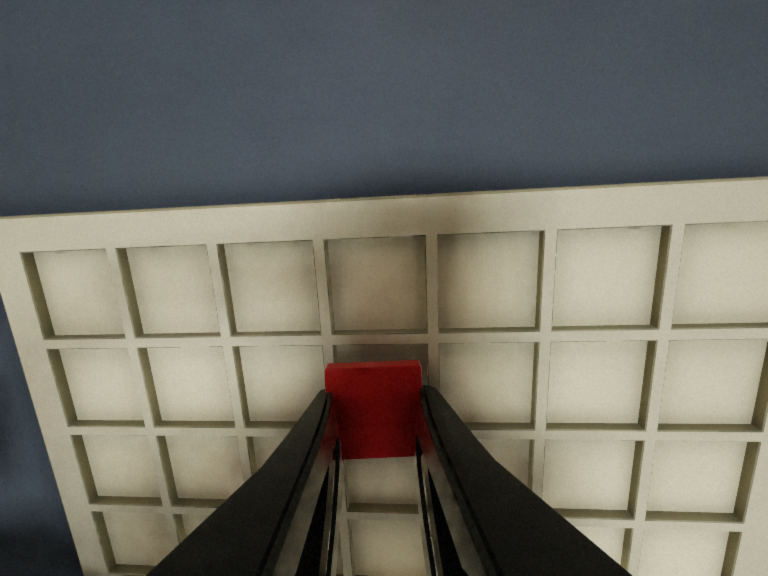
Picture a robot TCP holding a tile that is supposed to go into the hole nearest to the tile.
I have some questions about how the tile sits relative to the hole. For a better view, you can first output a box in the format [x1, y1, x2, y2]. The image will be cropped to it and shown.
[280, 290, 460, 470]
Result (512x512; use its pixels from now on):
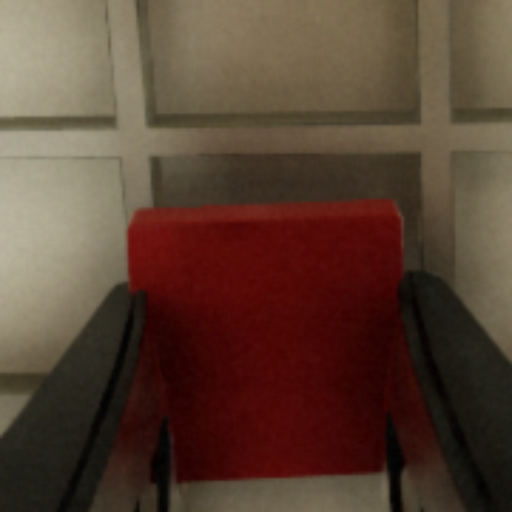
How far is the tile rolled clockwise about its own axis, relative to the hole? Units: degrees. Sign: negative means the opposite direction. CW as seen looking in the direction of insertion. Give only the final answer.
1.0
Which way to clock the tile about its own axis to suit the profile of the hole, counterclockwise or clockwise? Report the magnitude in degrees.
counterclockwise, 1.0°
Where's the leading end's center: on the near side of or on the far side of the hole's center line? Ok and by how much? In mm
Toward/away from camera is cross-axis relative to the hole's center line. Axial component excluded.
far side, 2.8 mm
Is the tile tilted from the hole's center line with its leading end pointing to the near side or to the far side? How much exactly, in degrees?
far side, 7.3°
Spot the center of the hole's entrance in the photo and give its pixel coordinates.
[290, 278]
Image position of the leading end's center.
[268, 328]
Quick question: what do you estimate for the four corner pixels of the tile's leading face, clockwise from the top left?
[131, 207], [396, 197], [400, 445], [143, 456]
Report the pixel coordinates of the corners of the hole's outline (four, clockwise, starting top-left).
[151, 156], [419, 153], [424, 396], [170, 393]
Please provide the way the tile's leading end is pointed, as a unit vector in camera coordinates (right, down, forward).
[-0.03, -0.12, 0.99]
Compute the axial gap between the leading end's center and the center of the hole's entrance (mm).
5.2 mm
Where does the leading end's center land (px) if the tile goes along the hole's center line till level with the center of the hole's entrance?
[274, 300]
